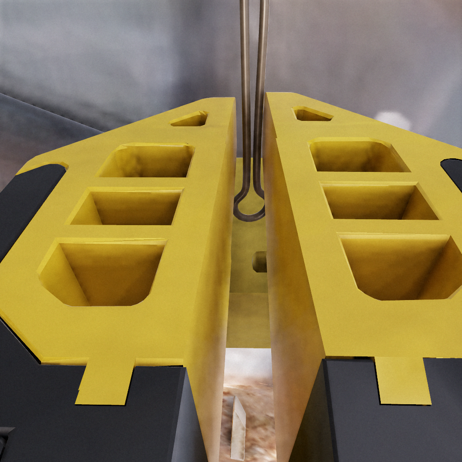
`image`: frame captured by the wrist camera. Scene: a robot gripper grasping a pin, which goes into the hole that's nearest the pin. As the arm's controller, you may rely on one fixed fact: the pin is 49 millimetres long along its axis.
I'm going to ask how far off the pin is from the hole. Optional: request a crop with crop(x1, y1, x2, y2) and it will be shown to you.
crop(120, 80, 340, 300)
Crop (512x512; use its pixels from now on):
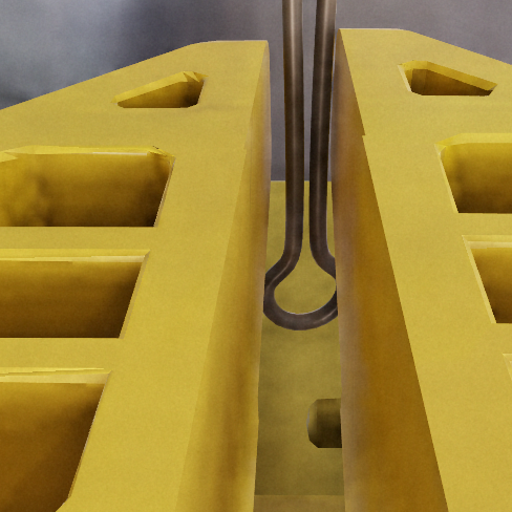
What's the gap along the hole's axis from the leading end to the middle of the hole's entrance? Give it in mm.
15.5 mm
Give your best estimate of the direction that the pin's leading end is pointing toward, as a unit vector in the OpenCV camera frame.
[0.01, 0.76, 0.65]
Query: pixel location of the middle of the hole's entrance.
(370, 421)
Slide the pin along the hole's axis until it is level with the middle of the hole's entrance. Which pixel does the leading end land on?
(303, 413)
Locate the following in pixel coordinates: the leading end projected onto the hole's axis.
(379, 337)
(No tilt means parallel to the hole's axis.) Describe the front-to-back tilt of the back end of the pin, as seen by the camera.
Leaning away from the camera
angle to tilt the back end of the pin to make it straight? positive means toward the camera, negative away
+18.0°
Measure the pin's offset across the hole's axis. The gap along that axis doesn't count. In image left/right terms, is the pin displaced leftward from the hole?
Yes
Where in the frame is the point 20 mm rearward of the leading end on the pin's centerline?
(307, 127)
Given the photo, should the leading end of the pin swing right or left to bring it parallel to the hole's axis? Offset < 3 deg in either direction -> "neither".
neither
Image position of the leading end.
(304, 328)
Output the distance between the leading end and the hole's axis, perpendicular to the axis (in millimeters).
6.5
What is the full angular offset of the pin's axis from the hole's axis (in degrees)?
18.0
